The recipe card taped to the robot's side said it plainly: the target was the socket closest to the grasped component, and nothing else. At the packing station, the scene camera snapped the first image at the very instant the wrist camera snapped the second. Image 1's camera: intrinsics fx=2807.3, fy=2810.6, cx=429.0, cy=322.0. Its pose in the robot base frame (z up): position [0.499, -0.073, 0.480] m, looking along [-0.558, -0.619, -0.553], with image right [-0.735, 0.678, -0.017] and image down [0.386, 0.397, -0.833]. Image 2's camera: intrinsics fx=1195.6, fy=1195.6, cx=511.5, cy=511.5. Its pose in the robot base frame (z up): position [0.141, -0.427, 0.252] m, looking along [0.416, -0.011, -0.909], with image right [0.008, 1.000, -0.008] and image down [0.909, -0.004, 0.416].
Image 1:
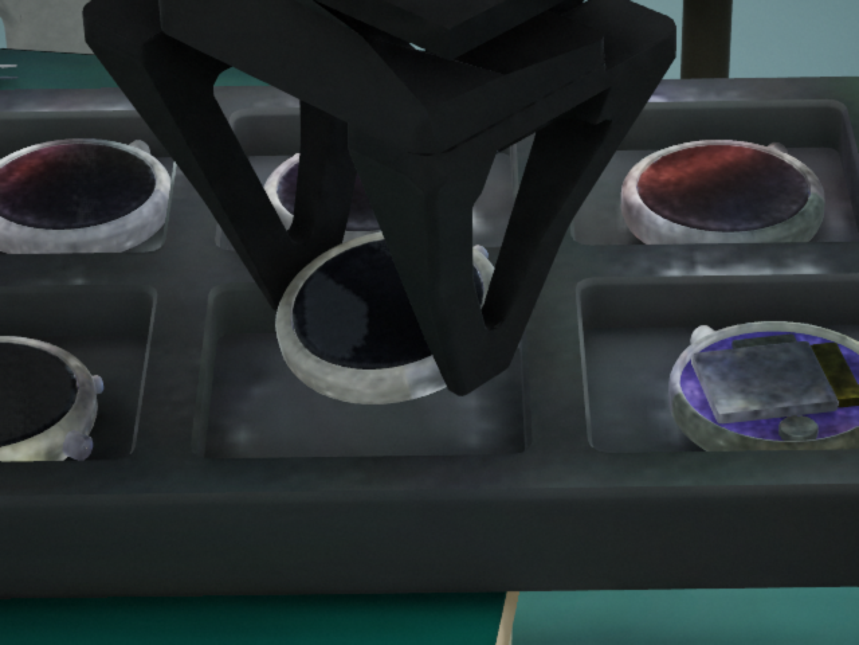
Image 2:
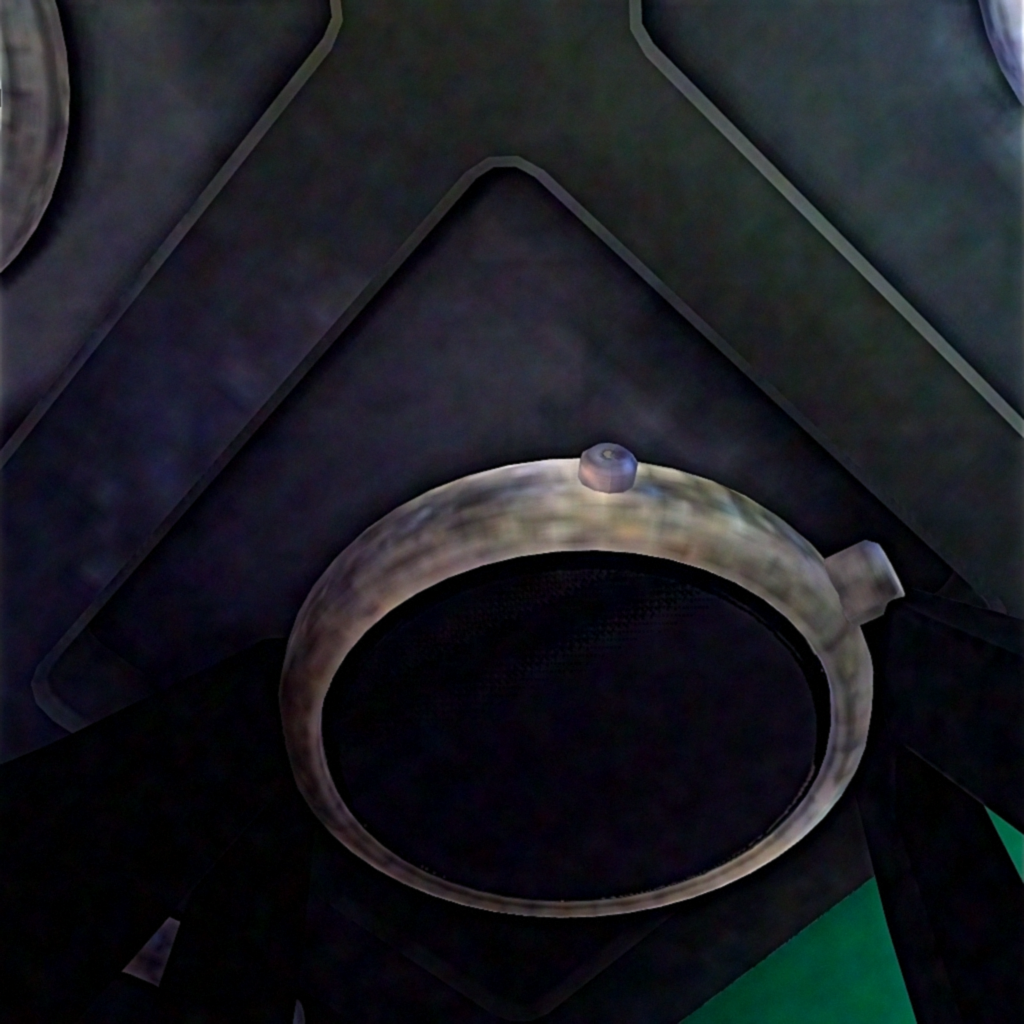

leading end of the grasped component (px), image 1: (393, 330)
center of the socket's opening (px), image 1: (363, 364)
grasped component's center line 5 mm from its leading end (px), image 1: (389, 312)
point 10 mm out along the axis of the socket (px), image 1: (362, 323)
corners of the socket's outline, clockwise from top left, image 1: (211, 284), (522, 279), (531, 452), (190, 457)
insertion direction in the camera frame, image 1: [0.02, 0.83, 0.55]
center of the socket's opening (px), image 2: (513, 662)
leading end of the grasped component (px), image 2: (571, 675)
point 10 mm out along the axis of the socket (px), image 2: (512, 727)
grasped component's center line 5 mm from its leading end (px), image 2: (574, 721)
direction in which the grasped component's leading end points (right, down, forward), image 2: [-0.01, -0.60, 0.80]
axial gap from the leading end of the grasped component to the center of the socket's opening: 8.6 mm
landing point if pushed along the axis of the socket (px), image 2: (567, 622)
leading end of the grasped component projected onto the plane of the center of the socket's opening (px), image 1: (394, 366)
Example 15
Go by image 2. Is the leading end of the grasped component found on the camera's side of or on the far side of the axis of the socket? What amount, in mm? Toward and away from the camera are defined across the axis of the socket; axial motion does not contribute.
camera's side, 3.9 mm
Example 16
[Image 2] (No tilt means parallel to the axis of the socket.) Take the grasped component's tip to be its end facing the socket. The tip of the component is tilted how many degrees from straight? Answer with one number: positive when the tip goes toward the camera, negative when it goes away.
+12°
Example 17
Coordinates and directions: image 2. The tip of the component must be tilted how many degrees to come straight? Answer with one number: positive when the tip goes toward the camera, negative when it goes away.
-12°
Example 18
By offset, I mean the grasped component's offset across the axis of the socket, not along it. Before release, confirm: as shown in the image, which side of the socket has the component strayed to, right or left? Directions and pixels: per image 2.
Right
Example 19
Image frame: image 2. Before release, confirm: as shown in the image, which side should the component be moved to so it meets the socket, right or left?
Left
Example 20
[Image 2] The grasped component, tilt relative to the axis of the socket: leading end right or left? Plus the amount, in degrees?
left, 1°
